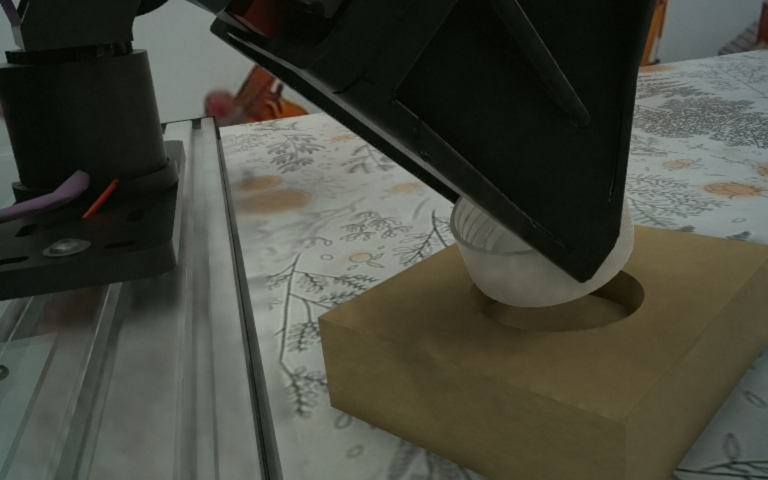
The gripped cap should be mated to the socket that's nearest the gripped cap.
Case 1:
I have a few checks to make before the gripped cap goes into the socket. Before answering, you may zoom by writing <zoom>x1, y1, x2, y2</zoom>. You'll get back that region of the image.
<zoom>430, 130, 750, 450</zoom>
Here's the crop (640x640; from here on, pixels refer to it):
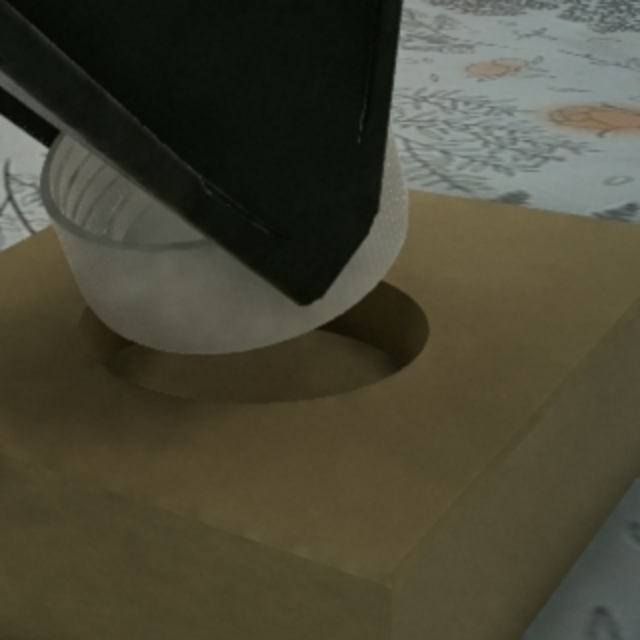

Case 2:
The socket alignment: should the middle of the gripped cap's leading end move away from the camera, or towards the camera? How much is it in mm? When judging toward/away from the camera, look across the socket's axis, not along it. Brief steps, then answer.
Bottom at (240, 246), socket at (248, 322)
Gap along the axis ≈ 8.8 mm
Pushed straight in, it lands at (242, 311)
Its miss has a component of 10.2 px away from the camera
Scale that way ≈ 3.46 px/mm
Offset = 10.2 / 3.46 = 2.9 mm
Final answer: Towards, 2.9 mm

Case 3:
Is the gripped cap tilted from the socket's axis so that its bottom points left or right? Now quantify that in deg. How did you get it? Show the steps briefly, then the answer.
Bottom at (240, 246)
10 mm back along its center line: (220, 181)
If it were straight, that would be at (238, 168)
The difference has a component of 18.8 px left
At about 8.67 px/mm, that's 18.8 / 8.67 = 2.2 mm
Its rear end leans asin(2.2 / 10) = 13° that way, so its bottom points right
Final answer: Right, 13°

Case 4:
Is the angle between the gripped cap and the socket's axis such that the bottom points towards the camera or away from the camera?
Away
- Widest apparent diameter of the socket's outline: 349 px
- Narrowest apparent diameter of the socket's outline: 147 px
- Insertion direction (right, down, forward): [0.10, 0.93, 0.35]
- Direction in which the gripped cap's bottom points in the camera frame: [0.36, 0.77, 0.52]
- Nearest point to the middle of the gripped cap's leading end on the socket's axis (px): (247, 255)
